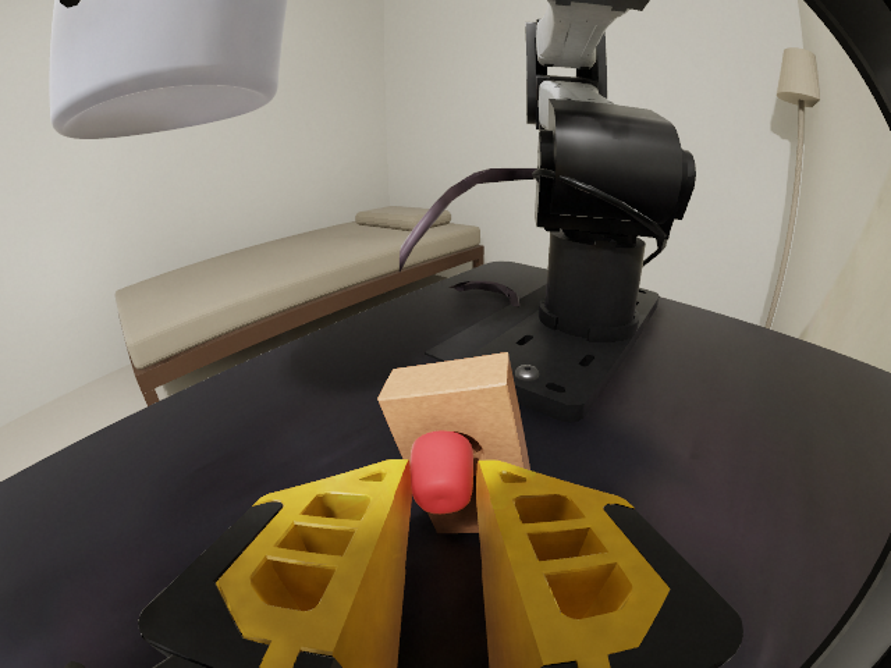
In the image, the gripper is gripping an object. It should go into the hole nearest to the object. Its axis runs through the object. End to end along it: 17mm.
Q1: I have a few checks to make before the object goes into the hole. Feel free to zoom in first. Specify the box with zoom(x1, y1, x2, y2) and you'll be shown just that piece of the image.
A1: zoom(340, 370, 510, 540)
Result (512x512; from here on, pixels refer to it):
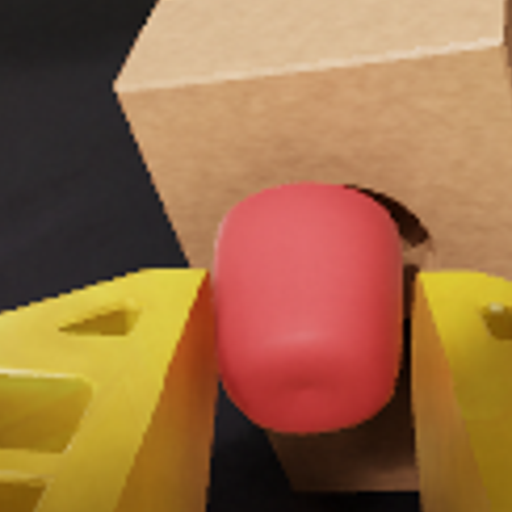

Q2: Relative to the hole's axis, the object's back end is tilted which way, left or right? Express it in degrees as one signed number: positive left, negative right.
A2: -9.4

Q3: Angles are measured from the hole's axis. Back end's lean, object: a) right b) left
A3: a

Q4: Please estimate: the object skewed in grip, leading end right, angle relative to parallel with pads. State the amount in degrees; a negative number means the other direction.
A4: +0.1

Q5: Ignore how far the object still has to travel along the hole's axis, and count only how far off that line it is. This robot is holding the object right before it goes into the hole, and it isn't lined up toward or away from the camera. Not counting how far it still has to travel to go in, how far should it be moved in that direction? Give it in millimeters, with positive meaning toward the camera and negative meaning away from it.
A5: -4 mm

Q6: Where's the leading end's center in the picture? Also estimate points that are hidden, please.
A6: (309, 242)

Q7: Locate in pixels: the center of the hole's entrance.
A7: (336, 261)

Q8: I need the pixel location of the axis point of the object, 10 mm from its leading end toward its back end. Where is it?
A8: (307, 331)

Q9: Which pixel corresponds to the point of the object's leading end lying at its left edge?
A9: (216, 232)

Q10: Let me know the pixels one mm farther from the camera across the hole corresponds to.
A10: 7.6

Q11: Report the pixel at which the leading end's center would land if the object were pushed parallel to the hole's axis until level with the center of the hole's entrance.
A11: (312, 227)
